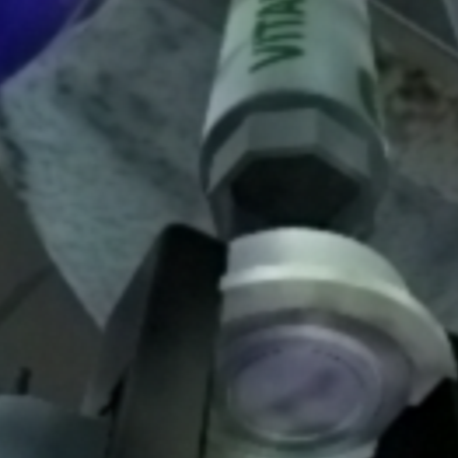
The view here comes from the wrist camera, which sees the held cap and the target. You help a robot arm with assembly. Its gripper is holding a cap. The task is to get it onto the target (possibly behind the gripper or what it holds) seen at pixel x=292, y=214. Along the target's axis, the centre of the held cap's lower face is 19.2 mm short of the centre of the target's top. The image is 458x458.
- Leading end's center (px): [293, 322]
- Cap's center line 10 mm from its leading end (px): [295, 381]
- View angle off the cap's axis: 41.4°
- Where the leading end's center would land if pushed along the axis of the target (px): [294, 223]
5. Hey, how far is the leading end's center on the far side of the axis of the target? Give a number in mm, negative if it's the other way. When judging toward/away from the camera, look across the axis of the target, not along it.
1.5
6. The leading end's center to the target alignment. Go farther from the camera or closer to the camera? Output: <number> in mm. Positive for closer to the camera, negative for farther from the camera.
1.5
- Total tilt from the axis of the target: 4.3°
